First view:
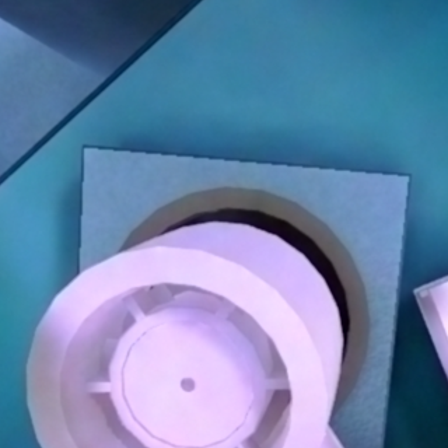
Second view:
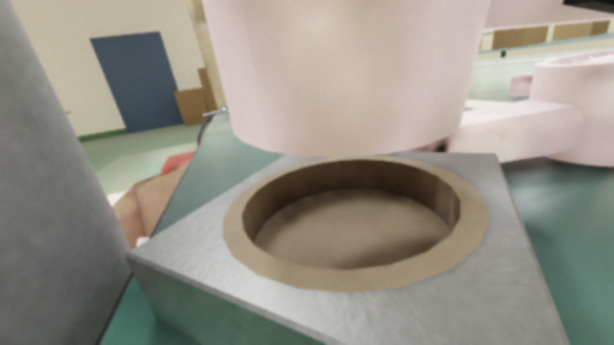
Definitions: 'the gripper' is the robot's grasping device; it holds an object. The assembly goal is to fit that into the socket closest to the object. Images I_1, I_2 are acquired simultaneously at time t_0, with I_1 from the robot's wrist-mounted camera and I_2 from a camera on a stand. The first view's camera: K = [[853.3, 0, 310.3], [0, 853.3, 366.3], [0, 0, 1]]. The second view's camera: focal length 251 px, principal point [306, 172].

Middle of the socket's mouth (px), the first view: [233, 325]
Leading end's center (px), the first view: [223, 342]
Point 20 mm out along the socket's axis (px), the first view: [224, 335]
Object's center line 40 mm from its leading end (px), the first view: [184, 388]
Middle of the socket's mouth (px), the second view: [343, 194]
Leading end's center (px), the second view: [339, 112]
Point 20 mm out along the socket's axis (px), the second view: [337, 134]
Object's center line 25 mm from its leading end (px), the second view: [338, 8]
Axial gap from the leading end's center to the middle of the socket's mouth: 26.2 mm
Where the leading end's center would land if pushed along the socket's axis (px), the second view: [347, 194]
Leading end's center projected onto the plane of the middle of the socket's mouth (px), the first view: [236, 329]
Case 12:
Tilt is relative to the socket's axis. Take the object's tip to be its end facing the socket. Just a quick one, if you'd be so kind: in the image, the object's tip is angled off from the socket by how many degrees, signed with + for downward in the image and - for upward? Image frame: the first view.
-6°
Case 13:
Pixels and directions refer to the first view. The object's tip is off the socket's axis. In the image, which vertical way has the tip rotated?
Up
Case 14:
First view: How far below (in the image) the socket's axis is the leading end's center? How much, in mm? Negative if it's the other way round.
1.1
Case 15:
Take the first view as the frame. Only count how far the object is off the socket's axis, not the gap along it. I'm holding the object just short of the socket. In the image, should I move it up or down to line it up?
up
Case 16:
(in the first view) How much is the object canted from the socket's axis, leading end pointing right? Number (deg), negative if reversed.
4
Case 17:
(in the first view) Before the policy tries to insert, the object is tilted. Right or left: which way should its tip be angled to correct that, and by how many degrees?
Left, 4 degrees
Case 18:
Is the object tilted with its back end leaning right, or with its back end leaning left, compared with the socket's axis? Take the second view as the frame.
Right
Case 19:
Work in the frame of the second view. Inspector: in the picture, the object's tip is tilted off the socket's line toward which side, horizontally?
Left
